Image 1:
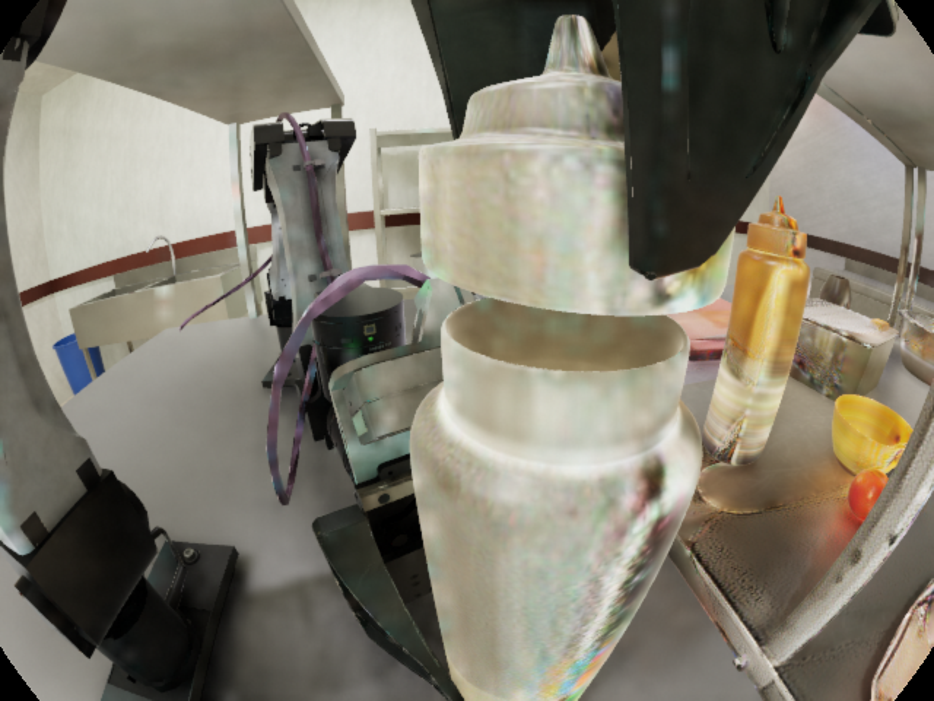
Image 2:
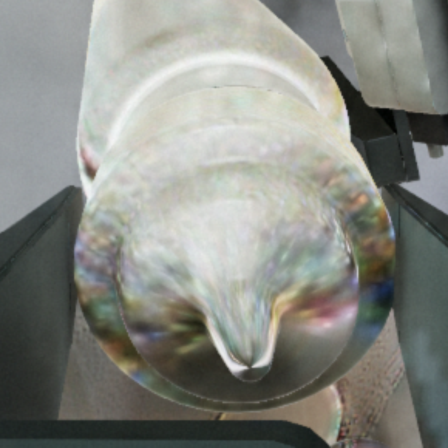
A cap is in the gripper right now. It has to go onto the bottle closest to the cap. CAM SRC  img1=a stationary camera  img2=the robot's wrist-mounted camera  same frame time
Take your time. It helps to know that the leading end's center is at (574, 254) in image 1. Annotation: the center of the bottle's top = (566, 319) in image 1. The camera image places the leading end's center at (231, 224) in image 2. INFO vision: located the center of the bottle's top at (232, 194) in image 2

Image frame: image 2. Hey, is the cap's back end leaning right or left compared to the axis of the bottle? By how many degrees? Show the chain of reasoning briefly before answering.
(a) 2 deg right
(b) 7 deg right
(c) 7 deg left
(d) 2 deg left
Leading end at (231, 224)
30 mm back along its center line: (236, 305)
If it were straight, that would be at (260, 309)
The difference has a component of 20.8 px left
At about 6.04 px/mm, that's 20.8 / 6.04 = 3.4 mm
Its back end leans asin(3.4 / 30) = 7° that way, so its leading end points right
Final answer: c
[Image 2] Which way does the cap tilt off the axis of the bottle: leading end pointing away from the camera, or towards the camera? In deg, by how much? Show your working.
If it were straight, the cap would be seen about 29° from end-on
It's seen about 26° from end-on
Its back end leans 29 - 26 = 3° towards the camera, so its leading end points away from the camera
Final answer: away, 3 deg
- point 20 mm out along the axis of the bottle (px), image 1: (569, 224)
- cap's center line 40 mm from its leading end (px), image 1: (580, 50)
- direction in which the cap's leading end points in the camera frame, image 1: [0.02, 0.87, 0.50]
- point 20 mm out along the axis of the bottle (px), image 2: (248, 238)
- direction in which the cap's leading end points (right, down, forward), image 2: [0.03, -0.25, 0.97]
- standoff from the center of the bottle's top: 14.2 mm
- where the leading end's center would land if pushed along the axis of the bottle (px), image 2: (221, 194)
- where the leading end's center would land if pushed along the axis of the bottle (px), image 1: (571, 323)
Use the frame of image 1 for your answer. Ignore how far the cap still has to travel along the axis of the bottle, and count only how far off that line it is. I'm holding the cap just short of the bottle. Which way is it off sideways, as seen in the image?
Right.
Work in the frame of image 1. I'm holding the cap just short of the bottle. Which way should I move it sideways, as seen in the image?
Left.
